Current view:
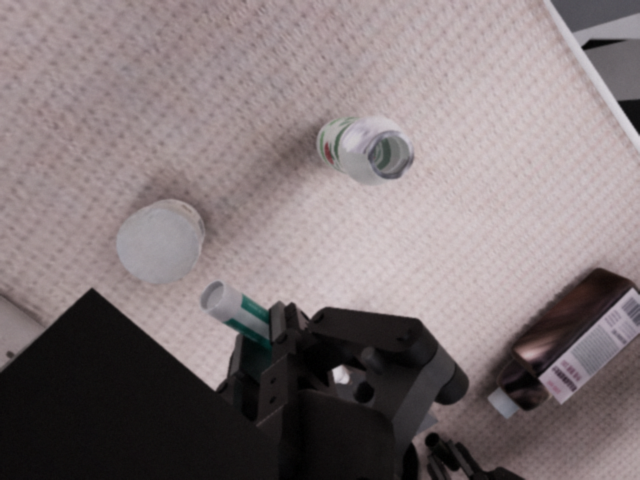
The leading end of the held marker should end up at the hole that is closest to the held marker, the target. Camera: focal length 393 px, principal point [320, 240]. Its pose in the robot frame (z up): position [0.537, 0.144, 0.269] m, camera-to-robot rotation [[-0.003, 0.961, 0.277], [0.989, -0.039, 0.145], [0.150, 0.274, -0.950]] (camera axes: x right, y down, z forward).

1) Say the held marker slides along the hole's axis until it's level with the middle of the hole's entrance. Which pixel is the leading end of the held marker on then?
[364, 391]
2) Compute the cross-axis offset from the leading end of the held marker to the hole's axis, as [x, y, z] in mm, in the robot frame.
[0.0, -0.4, -0.5]
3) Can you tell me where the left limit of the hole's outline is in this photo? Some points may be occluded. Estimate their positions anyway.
[352, 392]
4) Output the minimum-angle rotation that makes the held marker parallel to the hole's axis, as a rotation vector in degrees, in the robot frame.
[-2, 1, -2]
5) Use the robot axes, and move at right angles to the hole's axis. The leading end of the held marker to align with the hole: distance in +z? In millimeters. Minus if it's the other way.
-0.5
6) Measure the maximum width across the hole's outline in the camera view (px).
25 px
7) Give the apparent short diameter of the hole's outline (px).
21 px
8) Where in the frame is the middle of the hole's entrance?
[363, 391]
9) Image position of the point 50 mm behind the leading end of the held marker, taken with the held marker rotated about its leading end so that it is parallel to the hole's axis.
[312, 356]
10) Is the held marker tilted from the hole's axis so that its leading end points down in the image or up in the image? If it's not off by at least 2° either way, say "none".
none
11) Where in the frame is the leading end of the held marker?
[350, 382]
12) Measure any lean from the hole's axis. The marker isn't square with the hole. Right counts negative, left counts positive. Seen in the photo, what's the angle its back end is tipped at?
3°
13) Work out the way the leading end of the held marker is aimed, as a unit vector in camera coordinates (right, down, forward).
[0.53, 0.54, 0.65]
